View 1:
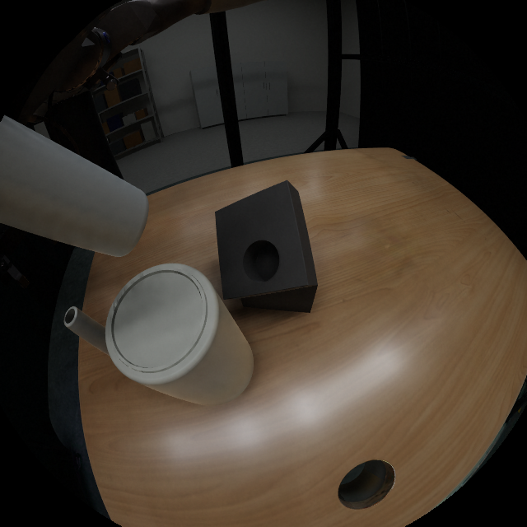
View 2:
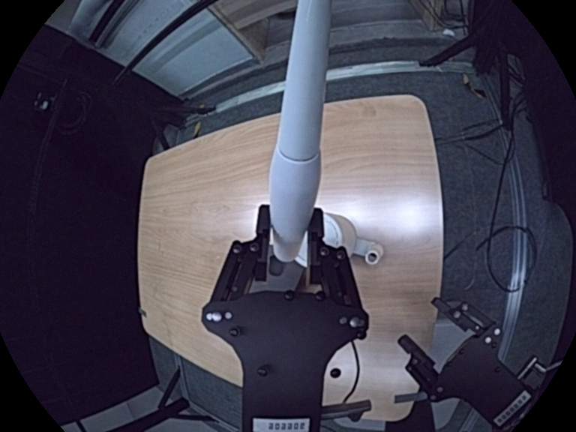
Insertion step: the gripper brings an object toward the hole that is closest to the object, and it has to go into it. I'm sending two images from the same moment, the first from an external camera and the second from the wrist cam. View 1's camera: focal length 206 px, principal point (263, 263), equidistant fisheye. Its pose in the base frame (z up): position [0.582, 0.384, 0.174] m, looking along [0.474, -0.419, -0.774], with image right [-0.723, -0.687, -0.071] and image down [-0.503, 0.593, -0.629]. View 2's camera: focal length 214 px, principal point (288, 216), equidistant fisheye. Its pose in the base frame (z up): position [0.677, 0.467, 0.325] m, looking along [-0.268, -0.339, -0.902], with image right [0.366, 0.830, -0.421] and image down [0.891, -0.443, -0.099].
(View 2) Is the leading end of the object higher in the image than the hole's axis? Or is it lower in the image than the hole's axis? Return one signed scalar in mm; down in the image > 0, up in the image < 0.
-0.6
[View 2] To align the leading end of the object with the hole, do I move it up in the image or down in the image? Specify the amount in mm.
down, 0.6 mm
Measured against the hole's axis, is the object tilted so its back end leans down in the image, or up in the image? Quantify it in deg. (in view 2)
up, 1°
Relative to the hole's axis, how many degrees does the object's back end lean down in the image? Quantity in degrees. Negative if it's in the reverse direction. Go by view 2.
-1
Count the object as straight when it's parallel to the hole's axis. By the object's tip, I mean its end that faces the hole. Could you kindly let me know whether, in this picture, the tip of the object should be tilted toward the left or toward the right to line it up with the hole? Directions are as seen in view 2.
The tip should be tilted toward the left.
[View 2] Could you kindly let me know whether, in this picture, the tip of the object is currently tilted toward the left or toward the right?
The tip is tilted toward the right.
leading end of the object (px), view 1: (129, 223)
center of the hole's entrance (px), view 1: (260, 261)
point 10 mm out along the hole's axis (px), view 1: (252, 259)
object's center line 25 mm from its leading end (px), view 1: (67, 198)
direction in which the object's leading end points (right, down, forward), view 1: [0.35, 0.18, 0.92]
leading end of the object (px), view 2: (286, 249)
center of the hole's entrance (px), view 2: (275, 265)
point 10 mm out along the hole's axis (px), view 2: (277, 264)
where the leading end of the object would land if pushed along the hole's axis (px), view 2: (271, 264)
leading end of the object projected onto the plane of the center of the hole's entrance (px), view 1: (267, 256)
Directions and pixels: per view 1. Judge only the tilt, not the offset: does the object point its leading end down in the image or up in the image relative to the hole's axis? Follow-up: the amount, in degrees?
down, 7°
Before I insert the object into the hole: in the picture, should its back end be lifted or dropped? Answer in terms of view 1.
Dropped
